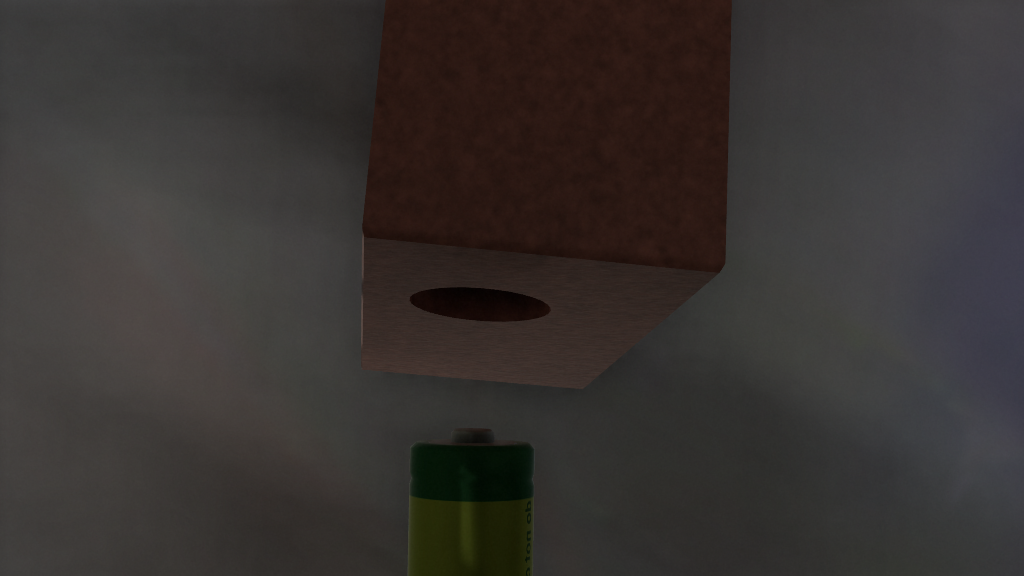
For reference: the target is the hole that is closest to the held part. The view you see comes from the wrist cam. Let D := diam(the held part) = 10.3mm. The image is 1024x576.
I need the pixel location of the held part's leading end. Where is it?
[472, 429]

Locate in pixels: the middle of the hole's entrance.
[480, 305]

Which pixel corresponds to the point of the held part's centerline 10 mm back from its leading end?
[470, 551]

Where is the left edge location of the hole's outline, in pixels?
[409, 300]

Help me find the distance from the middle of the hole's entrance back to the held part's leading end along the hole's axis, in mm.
9.4 mm

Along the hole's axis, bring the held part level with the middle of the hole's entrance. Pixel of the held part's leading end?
[481, 318]

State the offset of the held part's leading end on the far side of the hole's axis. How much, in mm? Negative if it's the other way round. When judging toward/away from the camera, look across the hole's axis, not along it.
+4.8

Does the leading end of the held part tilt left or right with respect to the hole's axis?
Left

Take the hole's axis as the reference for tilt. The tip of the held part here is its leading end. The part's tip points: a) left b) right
a

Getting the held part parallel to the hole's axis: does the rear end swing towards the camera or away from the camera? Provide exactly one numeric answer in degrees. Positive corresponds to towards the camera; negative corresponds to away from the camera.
+11

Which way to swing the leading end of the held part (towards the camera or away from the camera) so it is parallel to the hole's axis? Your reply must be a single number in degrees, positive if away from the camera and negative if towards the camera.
+11
